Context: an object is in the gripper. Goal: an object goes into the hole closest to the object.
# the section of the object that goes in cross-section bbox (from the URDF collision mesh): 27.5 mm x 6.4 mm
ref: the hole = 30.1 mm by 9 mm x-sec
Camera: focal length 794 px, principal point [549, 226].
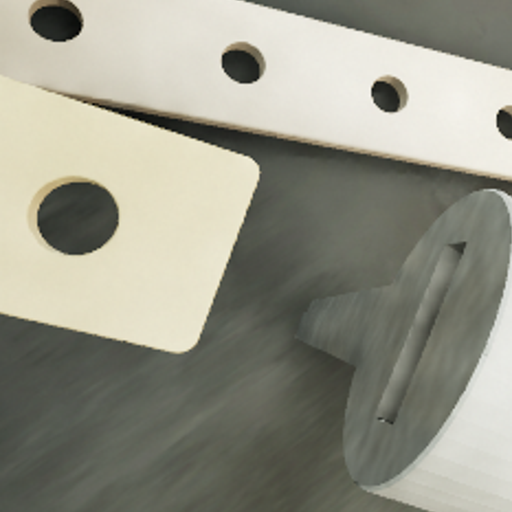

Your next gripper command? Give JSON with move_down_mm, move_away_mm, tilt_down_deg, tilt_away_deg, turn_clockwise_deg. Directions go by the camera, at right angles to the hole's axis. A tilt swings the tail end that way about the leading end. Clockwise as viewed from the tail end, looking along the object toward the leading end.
{"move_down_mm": -1.3, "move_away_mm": 4.0, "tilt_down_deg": -8, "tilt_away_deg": -5, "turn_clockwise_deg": -4}

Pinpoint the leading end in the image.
[231, 257]

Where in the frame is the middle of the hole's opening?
[420, 329]

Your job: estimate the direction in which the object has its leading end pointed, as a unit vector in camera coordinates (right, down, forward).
[0.88, 0.31, 0.37]

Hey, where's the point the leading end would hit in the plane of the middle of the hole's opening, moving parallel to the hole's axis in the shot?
[425, 340]

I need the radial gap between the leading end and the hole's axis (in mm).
4.2
